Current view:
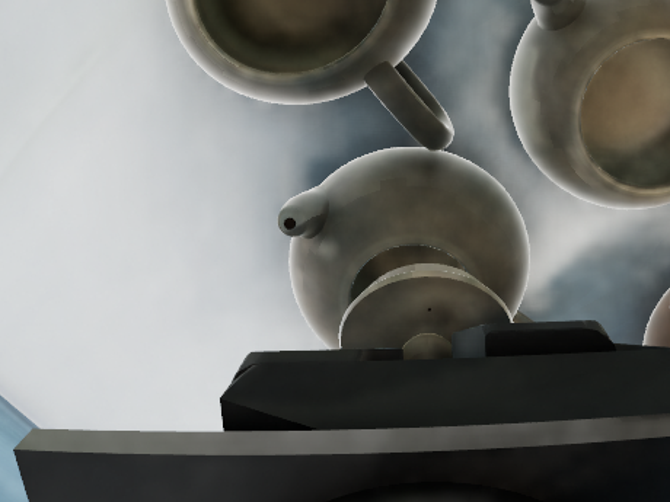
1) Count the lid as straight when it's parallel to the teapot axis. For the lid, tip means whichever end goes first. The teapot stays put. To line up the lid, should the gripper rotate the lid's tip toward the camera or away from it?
Rotate the tip 9.8° away from the camera.

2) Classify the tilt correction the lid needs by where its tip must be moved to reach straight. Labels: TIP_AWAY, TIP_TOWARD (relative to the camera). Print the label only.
TIP_AWAY

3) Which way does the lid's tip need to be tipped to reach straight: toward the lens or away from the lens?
Away from the lens, by 9.8°.

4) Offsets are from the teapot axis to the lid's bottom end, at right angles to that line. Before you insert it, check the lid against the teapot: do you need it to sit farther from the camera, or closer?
Farther

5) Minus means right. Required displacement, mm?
3.5 mm

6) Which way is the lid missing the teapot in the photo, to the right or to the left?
It's missing it to the right.
